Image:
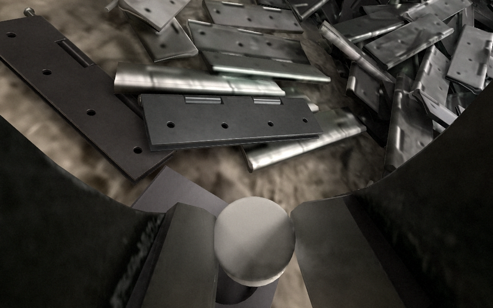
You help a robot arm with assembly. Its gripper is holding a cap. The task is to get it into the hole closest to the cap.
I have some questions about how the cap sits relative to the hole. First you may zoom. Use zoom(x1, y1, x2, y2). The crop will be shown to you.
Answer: zoom(160, 148, 320, 308)
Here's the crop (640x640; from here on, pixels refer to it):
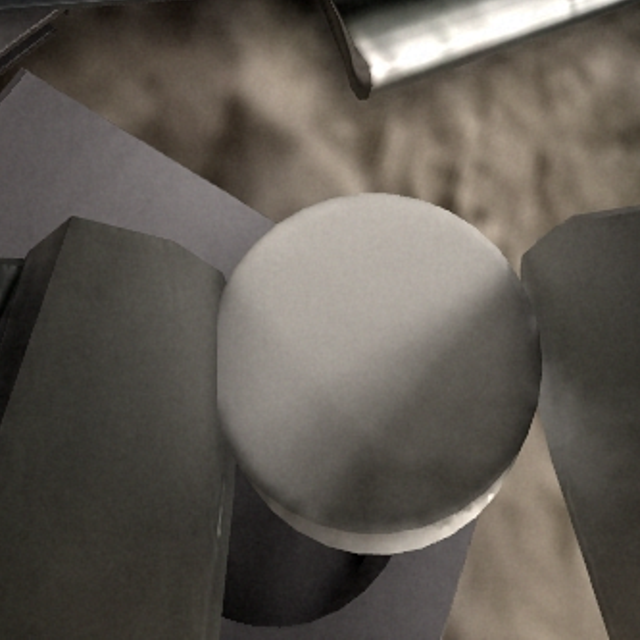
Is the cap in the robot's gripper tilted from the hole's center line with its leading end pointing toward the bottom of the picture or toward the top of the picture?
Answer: Up
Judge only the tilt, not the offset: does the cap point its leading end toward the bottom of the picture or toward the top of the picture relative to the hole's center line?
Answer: Up
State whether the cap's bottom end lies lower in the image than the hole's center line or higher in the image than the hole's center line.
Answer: Higher
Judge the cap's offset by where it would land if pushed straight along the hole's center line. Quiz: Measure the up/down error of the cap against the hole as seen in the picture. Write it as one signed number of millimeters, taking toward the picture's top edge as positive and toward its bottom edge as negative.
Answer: +3.5 mm
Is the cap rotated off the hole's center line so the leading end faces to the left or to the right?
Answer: Right
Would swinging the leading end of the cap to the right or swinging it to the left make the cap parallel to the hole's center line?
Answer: Left
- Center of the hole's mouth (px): [274, 448]
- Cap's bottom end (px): [376, 389]
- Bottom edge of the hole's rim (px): [268, 627]
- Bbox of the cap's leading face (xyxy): [229, 247, 525, 555]
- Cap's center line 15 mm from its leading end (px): [372, 346]
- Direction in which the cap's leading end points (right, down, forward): [0.04, 0.55, 0.83]
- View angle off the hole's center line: 23°
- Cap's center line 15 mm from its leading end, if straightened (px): [442, 343]
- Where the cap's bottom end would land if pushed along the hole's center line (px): [331, 420]
